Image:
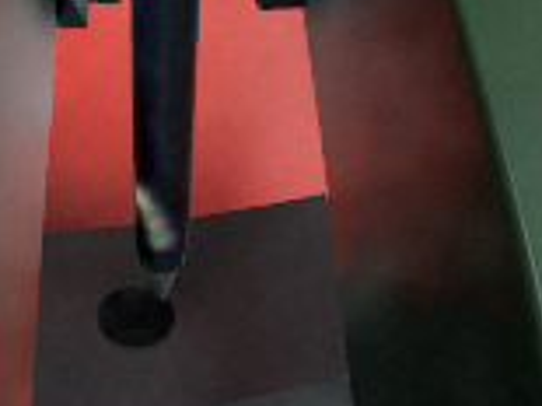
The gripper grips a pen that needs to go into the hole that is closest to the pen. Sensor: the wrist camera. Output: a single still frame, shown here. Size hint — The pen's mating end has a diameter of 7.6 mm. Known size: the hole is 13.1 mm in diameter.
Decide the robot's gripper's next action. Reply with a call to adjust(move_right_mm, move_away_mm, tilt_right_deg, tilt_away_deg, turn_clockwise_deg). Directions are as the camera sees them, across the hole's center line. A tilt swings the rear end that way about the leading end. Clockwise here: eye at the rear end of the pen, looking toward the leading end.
adjust(-4.2, -2.6, 0, 1, 0)

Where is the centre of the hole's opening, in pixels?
(135, 316)

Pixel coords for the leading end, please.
(161, 297)

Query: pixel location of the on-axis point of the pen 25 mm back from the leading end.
(162, 217)

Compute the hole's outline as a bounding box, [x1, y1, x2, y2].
[96, 286, 174, 348]

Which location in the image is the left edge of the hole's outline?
(95, 316)

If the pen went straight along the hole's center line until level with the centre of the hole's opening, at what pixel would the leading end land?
(160, 304)

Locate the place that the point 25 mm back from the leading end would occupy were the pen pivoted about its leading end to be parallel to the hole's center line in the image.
(162, 215)

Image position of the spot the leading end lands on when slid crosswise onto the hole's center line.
(135, 309)
